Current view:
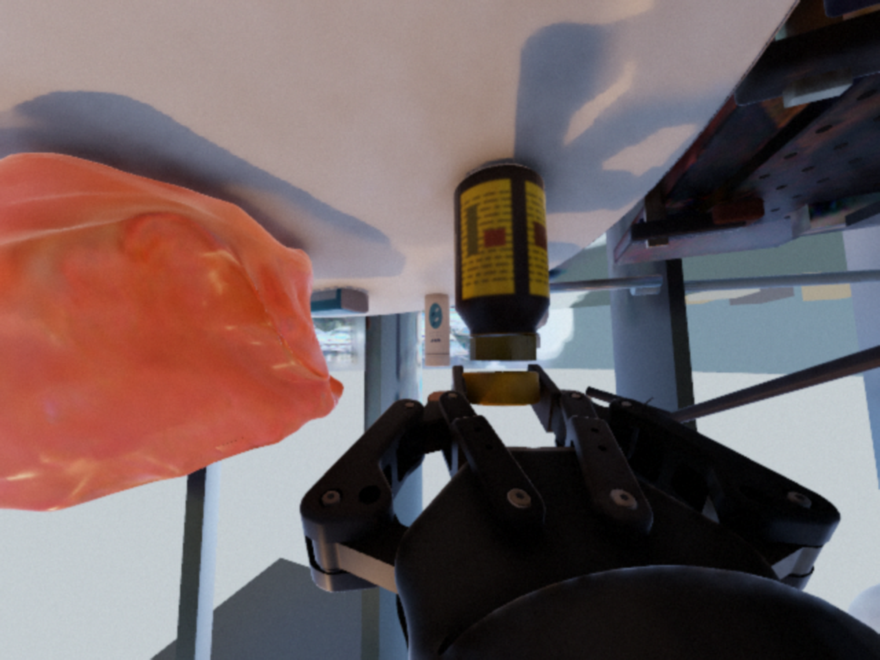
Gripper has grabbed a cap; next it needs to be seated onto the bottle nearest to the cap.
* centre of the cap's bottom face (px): [498, 371]
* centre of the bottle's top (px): [502, 360]
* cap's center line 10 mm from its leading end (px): [499, 389]
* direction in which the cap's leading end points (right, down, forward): [0.00, -0.99, 0.14]
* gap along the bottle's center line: 6.0 mm
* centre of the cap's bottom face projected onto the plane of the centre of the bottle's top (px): [498, 360]
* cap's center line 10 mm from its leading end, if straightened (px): [499, 389]
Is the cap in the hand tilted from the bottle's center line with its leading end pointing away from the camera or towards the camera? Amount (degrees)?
away, 3.0°
